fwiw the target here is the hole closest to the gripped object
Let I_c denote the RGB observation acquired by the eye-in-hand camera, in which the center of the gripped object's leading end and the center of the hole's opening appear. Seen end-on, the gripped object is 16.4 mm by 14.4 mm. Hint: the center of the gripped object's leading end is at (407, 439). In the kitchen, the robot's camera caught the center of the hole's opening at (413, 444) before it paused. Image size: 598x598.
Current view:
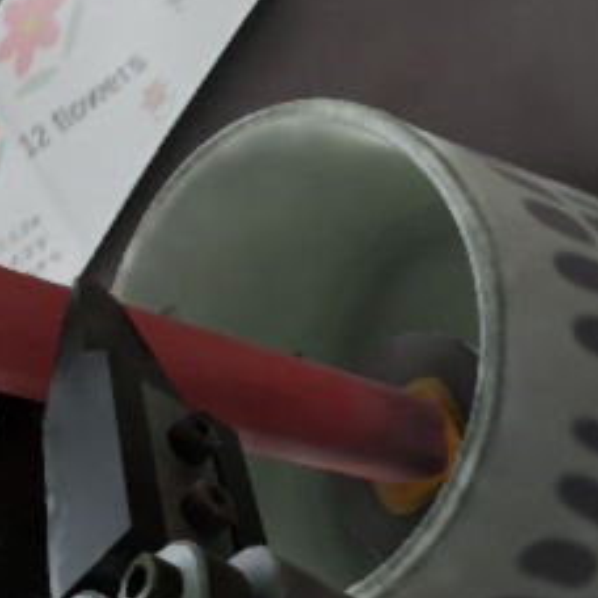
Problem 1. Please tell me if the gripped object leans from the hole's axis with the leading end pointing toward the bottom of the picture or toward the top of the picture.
up
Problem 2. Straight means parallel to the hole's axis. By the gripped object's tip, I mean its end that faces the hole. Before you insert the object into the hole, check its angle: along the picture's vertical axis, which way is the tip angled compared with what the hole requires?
Up
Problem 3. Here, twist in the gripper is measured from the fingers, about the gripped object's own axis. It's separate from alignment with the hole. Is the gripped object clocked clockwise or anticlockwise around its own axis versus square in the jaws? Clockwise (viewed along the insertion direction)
clockwise
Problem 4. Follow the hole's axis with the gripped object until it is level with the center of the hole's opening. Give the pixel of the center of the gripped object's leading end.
(439, 450)
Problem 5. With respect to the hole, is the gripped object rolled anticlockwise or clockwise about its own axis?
clockwise
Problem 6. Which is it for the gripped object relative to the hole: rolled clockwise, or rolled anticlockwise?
clockwise
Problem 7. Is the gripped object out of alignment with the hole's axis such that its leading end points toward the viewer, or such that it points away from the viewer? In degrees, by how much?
2.9° away
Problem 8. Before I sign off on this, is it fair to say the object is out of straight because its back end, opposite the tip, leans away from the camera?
No
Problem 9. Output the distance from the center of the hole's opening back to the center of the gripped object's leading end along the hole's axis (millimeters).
10
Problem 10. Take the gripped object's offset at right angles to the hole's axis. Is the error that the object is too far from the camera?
No
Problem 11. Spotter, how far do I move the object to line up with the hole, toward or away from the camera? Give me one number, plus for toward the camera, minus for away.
-6 mm
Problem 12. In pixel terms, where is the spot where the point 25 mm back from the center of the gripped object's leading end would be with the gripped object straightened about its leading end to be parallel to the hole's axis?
(322, 411)
